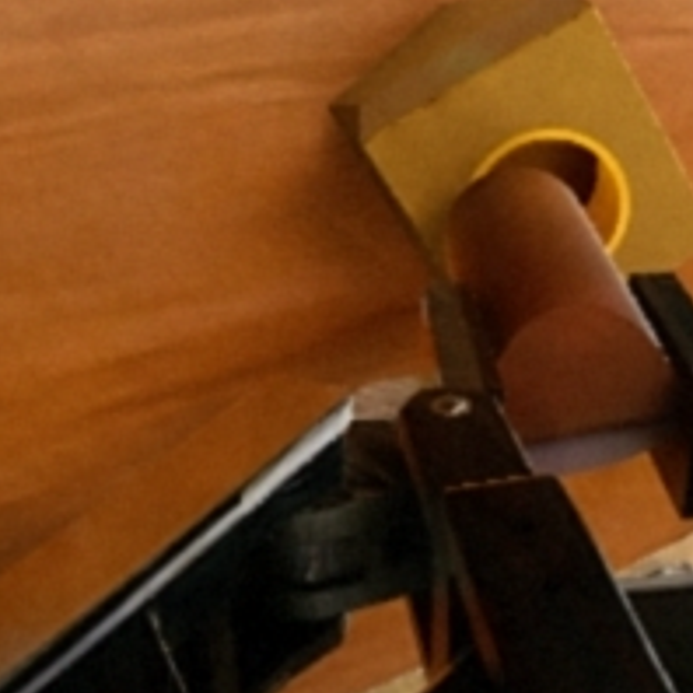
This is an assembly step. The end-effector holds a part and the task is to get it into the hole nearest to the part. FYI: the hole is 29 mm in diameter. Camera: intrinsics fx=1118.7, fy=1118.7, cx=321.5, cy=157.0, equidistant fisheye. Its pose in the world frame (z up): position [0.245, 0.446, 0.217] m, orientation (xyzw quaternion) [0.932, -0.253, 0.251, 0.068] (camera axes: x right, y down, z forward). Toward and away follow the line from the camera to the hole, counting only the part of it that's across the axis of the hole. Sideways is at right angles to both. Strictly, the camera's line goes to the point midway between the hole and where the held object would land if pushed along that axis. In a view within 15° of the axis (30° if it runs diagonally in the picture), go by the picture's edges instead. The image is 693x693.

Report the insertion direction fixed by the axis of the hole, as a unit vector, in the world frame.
[0.59, 0.00, -0.81]

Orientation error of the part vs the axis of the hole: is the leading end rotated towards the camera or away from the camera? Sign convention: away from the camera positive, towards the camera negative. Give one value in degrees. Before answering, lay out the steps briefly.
If it were straight, the part would be seen about 23° from end-on
It's seen about 21° from end-on
Its tail end leans 23 - 21 = 2° towards the camera, so its leading end points away from the camera
=> 2

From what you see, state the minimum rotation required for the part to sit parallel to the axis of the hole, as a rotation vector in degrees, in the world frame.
[1, 0, 1]

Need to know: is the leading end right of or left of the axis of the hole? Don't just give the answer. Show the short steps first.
Leading end at (515, 235), hole at (548, 210)
Gap along the axis ≈ 6.7 mm
Pushed straight in, it lands at (510, 222)
Its miss has a component of 39.3 px left
Scale that way ≈ 5.14 px/mm
Offset = 39.3 / 5.14 = 7.6 mm
=> left
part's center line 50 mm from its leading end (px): (557, 351)
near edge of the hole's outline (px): (521, 144)
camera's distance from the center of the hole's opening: 21.8 cm
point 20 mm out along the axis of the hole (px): (565, 248)
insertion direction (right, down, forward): [0.03, -0.30, 0.95]
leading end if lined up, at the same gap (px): (553, 222)
